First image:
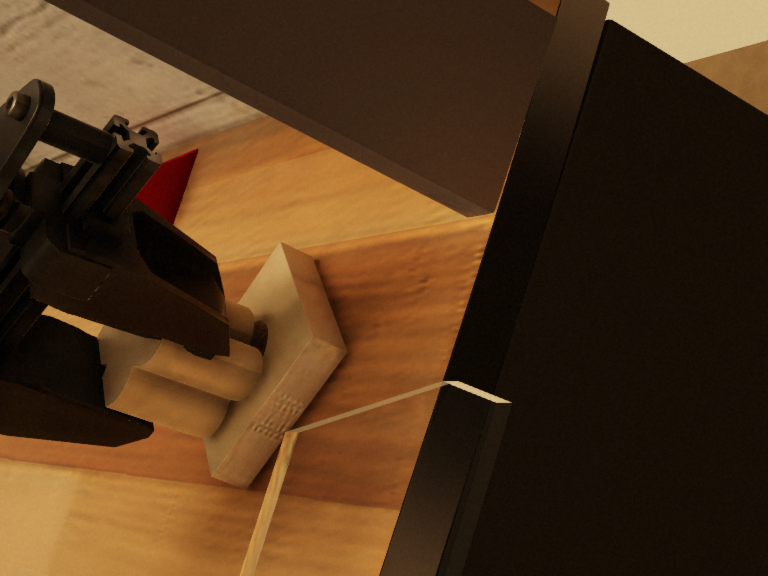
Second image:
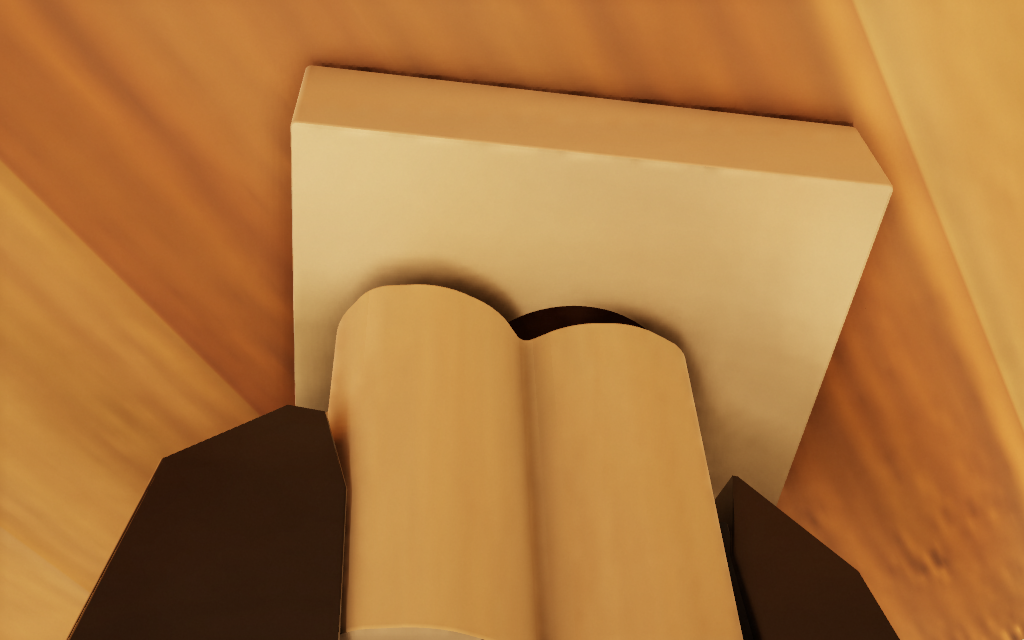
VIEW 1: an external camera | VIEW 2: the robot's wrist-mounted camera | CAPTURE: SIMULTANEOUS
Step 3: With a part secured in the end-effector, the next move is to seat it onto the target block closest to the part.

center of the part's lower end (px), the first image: (225, 372)
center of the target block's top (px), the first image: (246, 355)
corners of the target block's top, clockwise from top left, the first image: (280, 236), (312, 335), (210, 481), (189, 373)
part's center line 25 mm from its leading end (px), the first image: (133, 340)
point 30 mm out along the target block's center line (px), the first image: (132, 306)
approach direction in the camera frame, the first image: [0.81, 0.39, 0.44]
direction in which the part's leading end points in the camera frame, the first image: [0.77, 0.32, 0.55]
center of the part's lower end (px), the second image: (489, 412)
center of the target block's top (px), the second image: (562, 391)
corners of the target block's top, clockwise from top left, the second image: (288, 122), (908, 174), (751, 578), (294, 558)
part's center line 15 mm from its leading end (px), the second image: (494, 579)
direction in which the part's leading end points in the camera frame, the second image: [-0.04, -0.71, 0.70]
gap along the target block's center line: 2 mm
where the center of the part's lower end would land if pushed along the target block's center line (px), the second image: (488, 393)
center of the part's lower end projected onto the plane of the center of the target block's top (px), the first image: (234, 376)

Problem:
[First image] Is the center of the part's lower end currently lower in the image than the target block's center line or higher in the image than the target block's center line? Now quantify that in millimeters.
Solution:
lower, 6 mm

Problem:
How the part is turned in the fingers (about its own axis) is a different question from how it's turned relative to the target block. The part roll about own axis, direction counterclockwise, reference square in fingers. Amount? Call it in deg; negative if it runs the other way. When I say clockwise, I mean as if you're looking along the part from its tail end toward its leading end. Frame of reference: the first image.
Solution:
1

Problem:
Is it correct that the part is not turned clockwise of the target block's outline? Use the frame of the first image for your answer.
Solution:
No

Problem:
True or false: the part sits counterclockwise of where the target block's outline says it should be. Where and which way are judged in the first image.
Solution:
False.

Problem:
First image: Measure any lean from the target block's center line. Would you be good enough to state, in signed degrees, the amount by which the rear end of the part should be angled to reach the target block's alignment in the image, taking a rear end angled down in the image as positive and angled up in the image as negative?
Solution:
-3°

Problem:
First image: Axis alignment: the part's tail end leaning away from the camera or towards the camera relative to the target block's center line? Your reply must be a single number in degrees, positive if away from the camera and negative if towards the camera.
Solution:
-7

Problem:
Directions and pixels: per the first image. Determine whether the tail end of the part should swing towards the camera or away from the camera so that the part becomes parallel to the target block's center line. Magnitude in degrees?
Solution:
away, 7 degrees

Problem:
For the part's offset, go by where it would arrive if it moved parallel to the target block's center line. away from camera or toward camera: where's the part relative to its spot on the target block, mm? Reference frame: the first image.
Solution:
away from camera, 2 mm

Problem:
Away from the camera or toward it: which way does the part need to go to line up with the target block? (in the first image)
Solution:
toward
